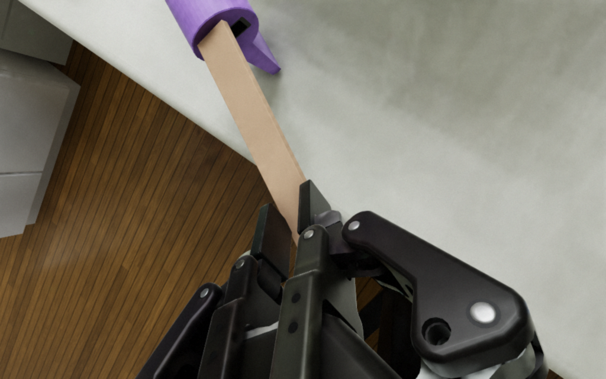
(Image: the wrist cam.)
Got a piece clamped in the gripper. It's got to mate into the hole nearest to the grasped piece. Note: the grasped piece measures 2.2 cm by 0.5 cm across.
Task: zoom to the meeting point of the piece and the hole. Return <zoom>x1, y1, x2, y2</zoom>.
<zoom>70, 0, 290, 220</zoom>
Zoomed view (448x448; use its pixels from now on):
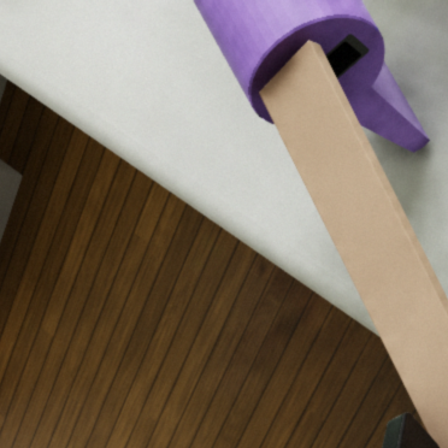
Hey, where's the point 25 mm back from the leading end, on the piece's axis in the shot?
[328, 148]
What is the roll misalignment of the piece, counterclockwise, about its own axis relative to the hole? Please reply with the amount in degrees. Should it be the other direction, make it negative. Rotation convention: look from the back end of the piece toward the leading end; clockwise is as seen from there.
9
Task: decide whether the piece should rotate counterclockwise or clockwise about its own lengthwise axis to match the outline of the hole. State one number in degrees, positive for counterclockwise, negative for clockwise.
-9
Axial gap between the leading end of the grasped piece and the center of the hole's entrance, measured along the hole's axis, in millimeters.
2 mm
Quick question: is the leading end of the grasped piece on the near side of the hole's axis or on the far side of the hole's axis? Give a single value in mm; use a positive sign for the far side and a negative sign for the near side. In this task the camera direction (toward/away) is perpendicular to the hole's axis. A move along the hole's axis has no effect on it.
-13
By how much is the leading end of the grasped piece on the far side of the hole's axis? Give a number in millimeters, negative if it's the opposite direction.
-13
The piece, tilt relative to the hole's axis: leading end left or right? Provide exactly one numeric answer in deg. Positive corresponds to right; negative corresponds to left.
3
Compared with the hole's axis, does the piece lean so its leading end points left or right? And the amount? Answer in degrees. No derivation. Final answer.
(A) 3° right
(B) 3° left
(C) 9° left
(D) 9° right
A
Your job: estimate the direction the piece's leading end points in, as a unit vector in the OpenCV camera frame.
[-0.45, -0.89, 0.04]
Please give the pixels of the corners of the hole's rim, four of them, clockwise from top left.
[278, 100], [345, 40], [362, 54], [297, 111]
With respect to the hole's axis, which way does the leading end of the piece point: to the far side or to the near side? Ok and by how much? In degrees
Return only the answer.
2° to the near side
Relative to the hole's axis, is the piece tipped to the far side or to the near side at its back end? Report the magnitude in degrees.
2° to the far side
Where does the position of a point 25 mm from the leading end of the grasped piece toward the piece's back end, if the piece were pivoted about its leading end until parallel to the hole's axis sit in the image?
[331, 145]
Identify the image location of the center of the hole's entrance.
[320, 77]
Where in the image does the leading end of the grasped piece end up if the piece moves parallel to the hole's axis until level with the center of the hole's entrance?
[285, 63]
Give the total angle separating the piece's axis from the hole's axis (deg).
3
